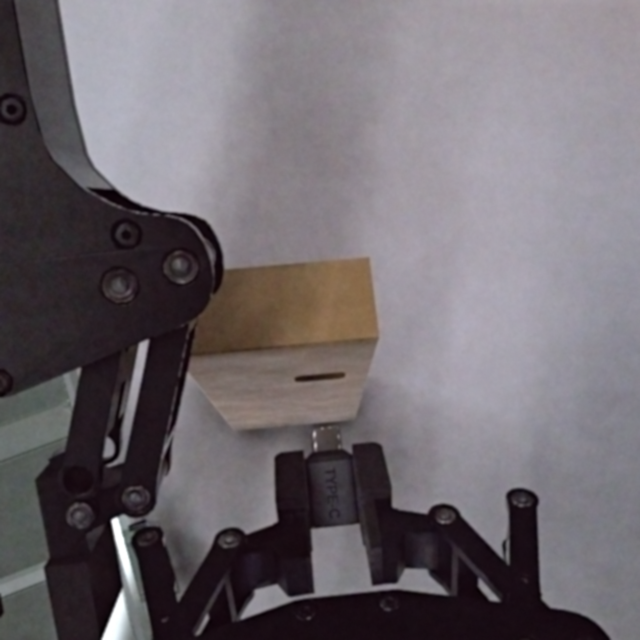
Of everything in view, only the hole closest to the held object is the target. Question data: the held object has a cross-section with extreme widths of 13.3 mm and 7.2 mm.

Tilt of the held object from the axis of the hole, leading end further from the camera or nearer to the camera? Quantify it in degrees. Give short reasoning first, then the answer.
If it were straight, the held object would be seen about 81° from end-on
It's seen about 79° from end-on
Its back end leans 81 - 79 = 2° nearer to the camera, so its leading end points further from the camera
Answer: 2° further
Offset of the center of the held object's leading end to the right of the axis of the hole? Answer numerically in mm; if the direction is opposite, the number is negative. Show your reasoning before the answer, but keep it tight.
Leading end at [325, 427], hole at [320, 377]
Gap along the axis ≈ 14.6 mm
Pushed straight in, it lands at [320, 375]
Its miss has a component of 0.4 px to the right
Scale that way ≈ 3.55 px/mm
Offset = 0.4 / 3.55 = 0.1 mm
Answer: +0.1
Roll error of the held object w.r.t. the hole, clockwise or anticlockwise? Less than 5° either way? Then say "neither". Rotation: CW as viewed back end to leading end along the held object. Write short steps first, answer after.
Across its leading end, its midline runs from [310, 429] to [340, 426]
Matched to the hole, that would run from [310, 429] to [340, 426]
So it's rolled about 0°
Answer: neither
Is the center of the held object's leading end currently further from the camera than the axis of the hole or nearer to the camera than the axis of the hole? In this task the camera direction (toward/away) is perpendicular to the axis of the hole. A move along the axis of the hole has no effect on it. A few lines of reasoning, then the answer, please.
Leading end at [325, 427], hole at [320, 377]
Gap along the axis ≈ 14.6 mm
Pushed straight in, it lands at [320, 375]
Its miss has a component of 1.8 px nearer to the camera
Scale that way ≈ 0.8 px/mm
Offset = 1.8 / 0.8 = 2.2 mm
Answer: Nearer
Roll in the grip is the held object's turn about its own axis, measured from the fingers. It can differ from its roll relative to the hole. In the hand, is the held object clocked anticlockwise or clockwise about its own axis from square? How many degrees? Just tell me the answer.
0°
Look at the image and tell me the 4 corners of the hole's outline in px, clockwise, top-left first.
[293, 376], [346, 371], [345, 378], [294, 382]
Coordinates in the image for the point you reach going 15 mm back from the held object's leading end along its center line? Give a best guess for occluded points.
[331, 483]
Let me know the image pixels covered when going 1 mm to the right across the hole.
3.5
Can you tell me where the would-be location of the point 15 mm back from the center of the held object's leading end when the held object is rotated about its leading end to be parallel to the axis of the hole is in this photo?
[330, 483]
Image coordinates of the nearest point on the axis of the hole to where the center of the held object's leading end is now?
[324, 428]
